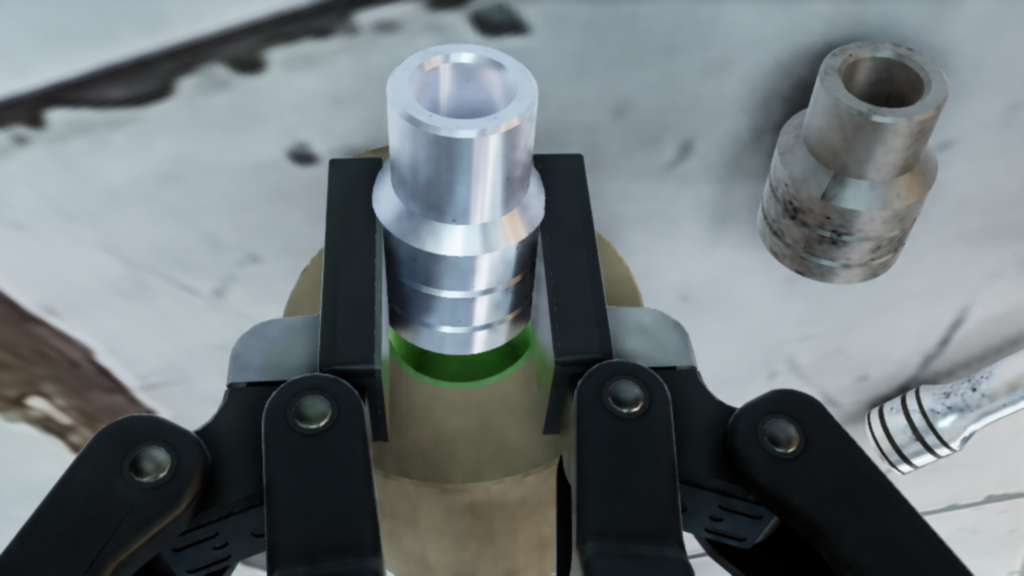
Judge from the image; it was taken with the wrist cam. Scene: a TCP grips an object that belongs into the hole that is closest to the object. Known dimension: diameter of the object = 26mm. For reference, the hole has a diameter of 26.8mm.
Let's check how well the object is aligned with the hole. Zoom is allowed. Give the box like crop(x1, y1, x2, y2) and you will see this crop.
crop(200, 20, 680, 500)
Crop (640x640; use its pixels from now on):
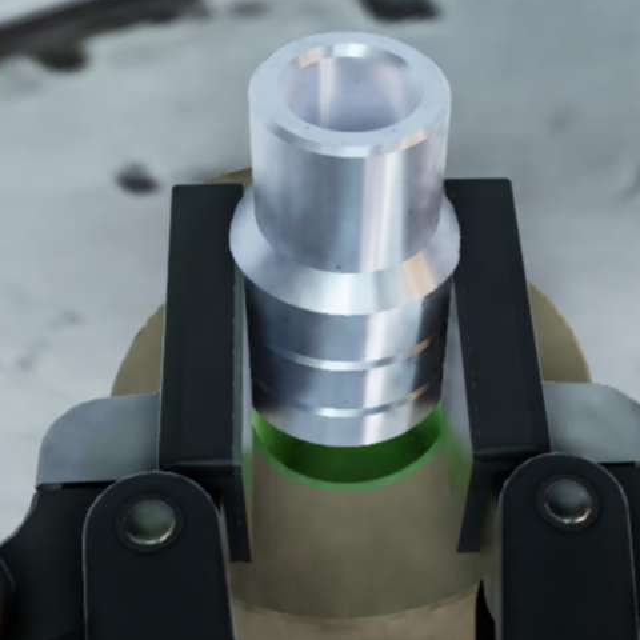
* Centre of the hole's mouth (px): (350, 397)
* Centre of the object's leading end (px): (343, 366)
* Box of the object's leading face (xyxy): [238, 291, 448, 450]
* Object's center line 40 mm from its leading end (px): (350, 104)
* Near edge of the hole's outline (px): (359, 482)
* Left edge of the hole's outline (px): (250, 408)
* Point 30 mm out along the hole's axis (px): (334, 245)

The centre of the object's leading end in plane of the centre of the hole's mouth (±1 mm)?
No
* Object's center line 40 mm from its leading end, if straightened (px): (316, 120)
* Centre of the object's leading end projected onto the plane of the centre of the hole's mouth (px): (350, 424)

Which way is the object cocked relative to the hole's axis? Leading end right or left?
Left

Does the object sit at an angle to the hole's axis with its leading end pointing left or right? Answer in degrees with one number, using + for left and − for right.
5

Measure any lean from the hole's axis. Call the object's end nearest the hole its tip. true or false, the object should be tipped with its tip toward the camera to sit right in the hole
false

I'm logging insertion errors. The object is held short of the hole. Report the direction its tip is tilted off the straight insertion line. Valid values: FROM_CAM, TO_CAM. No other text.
TO_CAM

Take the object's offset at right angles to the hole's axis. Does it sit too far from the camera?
No.

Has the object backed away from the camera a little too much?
No

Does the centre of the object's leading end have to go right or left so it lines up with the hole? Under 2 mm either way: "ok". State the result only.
ok

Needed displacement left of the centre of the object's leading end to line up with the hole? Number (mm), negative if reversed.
-0.4
